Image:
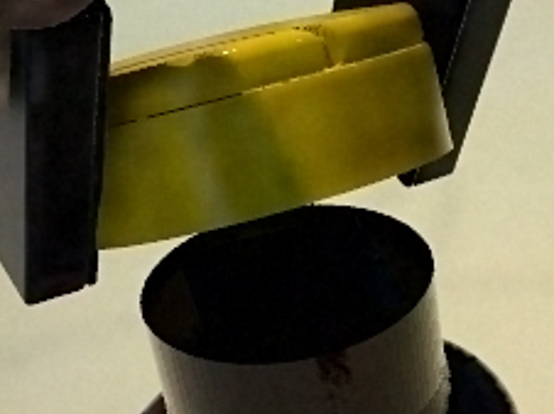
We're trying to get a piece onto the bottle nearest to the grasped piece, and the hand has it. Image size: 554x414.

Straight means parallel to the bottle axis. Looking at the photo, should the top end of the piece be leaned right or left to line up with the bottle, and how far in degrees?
Right, 6°

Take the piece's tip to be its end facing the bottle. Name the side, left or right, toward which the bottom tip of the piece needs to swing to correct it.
left

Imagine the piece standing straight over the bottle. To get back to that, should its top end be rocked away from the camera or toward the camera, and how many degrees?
Toward the camera, 23 degrees.

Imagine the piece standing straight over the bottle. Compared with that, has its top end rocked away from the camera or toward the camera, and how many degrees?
Away from the camera, 23 degrees.

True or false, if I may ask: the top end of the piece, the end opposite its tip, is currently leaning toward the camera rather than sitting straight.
False
